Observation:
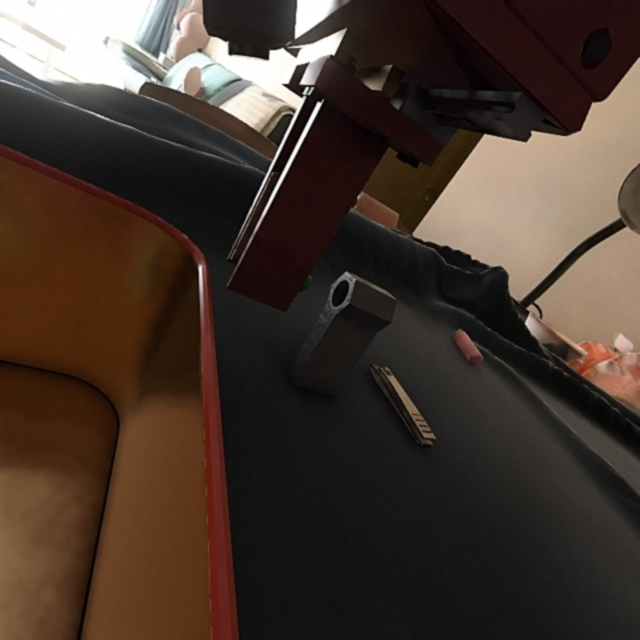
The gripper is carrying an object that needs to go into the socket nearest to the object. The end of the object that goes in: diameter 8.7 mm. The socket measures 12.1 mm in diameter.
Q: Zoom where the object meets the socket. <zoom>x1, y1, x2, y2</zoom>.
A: <zoom>290, 240, 390, 340</zoom>
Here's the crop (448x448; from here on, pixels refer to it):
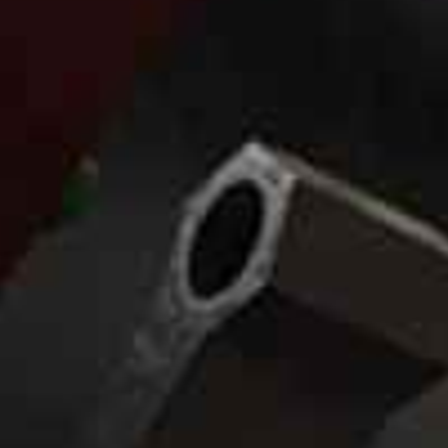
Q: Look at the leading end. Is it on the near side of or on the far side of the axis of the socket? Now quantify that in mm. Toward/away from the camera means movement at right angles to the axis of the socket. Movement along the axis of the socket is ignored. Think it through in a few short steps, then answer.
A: Leading end at [91, 201], socket at [224, 239]
Gap along the axis ≈ 12.3 mm
Pushed straight in, it lands at [197, 249]
Its miss has a component of 20.1 px to the far side
Scale that way ≈ 5.16 px/mm
Offset = 20.1 / 5.16 = 3.9 mm
=> 3.9 mm to the far side
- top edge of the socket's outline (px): [252, 179]
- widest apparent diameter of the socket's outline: 131 px
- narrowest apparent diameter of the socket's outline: 64 px
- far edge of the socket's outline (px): [196, 226]
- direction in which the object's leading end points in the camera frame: [0.88, 0.24, 0.41]
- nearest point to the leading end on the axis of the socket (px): [116, 188]
